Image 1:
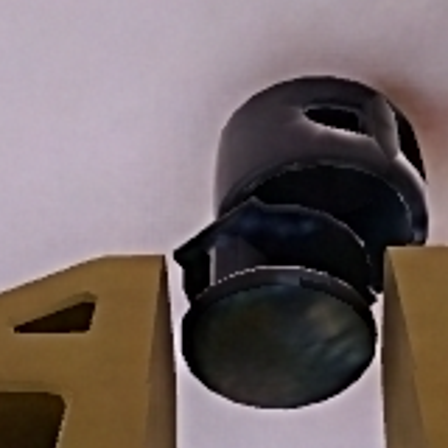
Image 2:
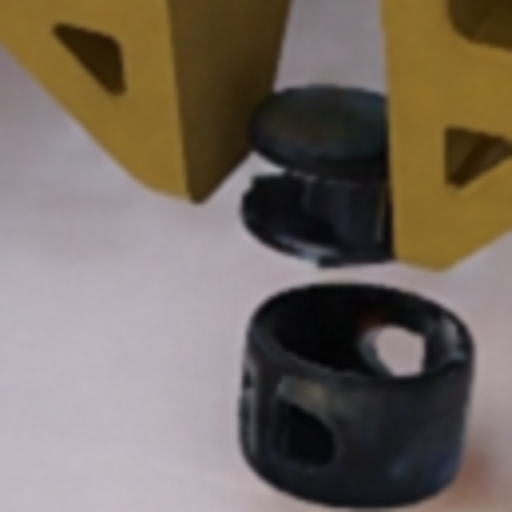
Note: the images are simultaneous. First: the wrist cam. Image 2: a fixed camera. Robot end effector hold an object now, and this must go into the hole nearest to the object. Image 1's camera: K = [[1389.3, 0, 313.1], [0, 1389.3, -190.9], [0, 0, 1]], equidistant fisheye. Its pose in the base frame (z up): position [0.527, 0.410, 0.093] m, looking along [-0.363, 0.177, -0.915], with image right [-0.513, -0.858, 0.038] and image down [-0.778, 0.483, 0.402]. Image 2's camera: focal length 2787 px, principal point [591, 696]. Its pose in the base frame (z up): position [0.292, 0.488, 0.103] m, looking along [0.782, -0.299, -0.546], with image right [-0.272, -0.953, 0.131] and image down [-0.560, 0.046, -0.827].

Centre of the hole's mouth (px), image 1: [322, 236]
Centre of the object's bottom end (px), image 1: [276, 271]
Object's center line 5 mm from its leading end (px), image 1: [278, 322]
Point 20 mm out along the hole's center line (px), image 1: [336, 437]
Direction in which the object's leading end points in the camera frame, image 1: [-0.05, -0.42, 0.90]
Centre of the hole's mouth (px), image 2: [362, 330]
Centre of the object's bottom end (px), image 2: [333, 224]
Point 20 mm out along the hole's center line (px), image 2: [388, 59]
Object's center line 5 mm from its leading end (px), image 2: [339, 158]
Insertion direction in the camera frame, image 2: [-0.13, 0.83, 0.55]
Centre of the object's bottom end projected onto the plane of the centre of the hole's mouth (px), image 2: [326, 305]
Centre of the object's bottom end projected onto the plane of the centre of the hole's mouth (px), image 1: [274, 214]

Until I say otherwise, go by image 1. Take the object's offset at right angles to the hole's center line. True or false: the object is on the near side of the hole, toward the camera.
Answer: True

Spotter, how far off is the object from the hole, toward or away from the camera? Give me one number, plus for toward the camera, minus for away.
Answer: +2.4 mm

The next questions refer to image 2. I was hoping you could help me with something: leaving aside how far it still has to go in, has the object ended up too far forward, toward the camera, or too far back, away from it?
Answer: back

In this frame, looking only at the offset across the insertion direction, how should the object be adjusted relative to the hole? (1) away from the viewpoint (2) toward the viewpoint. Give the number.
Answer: 2
